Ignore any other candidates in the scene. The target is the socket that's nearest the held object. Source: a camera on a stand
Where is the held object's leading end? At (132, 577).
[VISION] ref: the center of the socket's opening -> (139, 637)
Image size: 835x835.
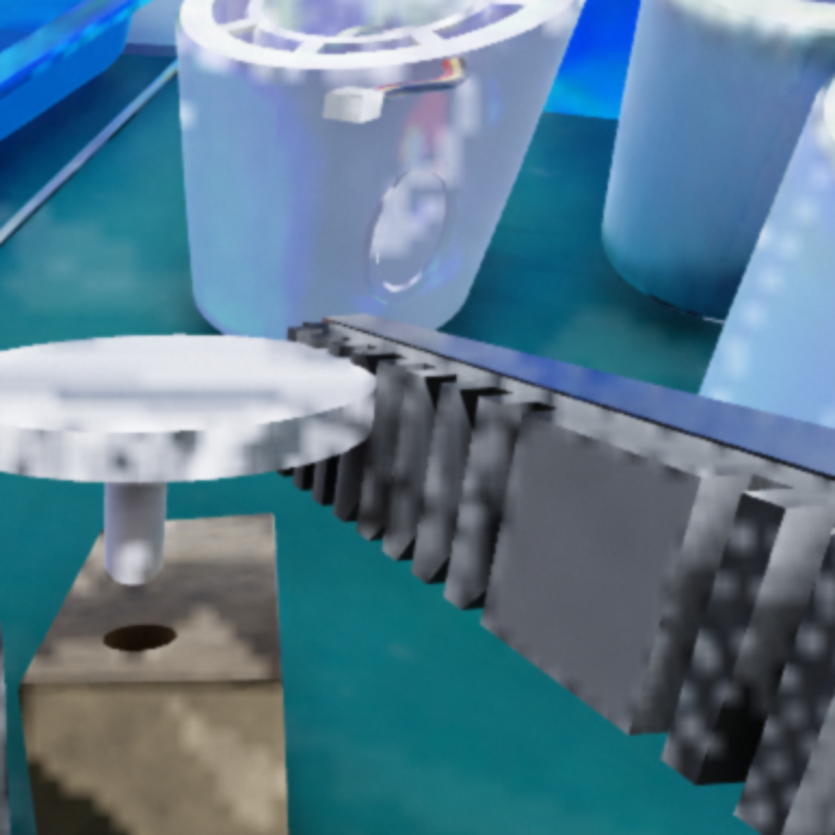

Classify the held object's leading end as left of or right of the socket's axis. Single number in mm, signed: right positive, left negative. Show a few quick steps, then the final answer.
Leading end at (132, 577), socket at (139, 637)
Gap along the axis ≈ 4.6 mm
Pushed straight in, it lands at (137, 629)
Its miss has a component of 1.2 px left
Scale that way ≈ 12.5 px/mm
Offset = 1.2 / 12.5 = 0.1 mm
Answer: -0.1

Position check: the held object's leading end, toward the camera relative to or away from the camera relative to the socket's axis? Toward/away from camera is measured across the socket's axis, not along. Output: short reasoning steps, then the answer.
Leading end at (132, 577), socket at (139, 637)
Gap along the axis ≈ 4.6 mm
Pushed straight in, it lands at (137, 629)
Its miss has a component of 8.1 px away from the camera
Scale that way ≈ 4.31 px/mm
Offset = 8.1 / 4.31 = 1.9 mm
Answer: away

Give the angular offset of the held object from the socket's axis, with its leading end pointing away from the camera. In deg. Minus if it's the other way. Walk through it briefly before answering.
Leading end at (132, 577)
10 mm back along its center line: (136, 457)
If it were straight, that would be at (122, 455)
The difference has a component of 2.2 px toward the camera
At about 2.4 px/mm, that's 2.2 / 2.4 = 0.9 mm
Its rear end leans asin(0.9 / 10) = 5° that way, so its leading end points away from the camera
Answer: +5

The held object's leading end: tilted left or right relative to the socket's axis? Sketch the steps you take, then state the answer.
Leading end at (132, 577)
10 mm back along its center line: (136, 457)
If it were straight, that would be at (122, 455)
The difference has a component of 14.3 px right
At about 13.26 px/mm, that's 14.3 / 13.26 = 1.1 mm
Its rear end leans asin(1.1 / 10) = 6° that way, so its leading end points left
Answer: left
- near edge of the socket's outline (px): (140, 650)
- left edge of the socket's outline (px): (102, 640)
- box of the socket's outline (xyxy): [102, 624, 176, 651]
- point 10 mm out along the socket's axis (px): (128, 518)
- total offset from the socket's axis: 1.9 mm
